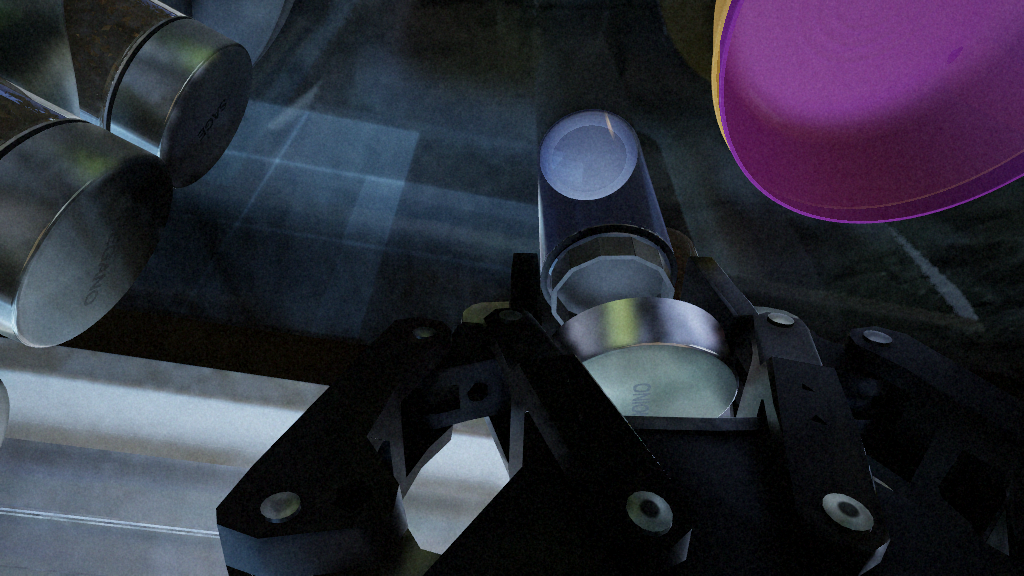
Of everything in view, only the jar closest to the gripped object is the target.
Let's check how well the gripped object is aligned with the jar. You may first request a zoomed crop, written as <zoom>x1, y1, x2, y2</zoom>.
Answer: <zoom>430, 126, 880, 576</zoom>
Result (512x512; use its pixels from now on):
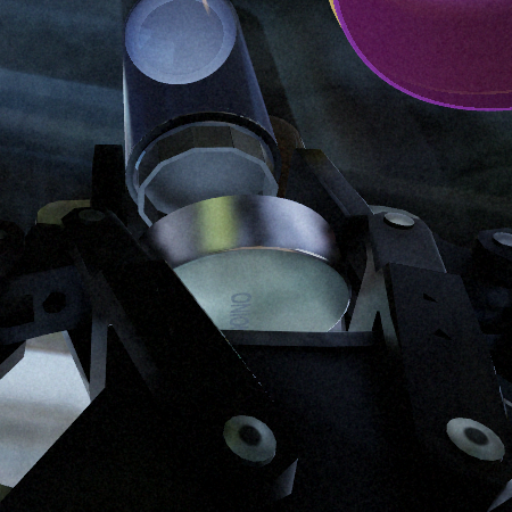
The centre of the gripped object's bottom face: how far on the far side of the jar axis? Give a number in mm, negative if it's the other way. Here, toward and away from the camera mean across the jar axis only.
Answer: -14.7
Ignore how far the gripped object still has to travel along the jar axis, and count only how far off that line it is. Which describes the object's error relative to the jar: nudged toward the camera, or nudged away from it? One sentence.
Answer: It's nudged toward the camera.
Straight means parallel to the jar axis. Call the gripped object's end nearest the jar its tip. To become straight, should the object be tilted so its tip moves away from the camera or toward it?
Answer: It should be tilted so its tip moves away from the camera.
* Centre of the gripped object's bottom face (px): [230, 261]
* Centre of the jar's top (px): [206, 200]
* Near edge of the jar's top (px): [197, 147]
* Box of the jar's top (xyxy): [138, 146, 276, 246]
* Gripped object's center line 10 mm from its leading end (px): [237, 301]
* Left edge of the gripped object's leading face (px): [130, 275]
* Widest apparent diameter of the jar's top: 140 px
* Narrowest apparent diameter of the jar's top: 98 px
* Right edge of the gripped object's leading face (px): [336, 246]
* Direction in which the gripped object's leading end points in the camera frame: [0.00, -0.74, 0.68]
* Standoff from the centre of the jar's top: 34.2 mm
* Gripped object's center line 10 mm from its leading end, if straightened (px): [237, 299]
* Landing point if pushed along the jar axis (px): [211, 157]
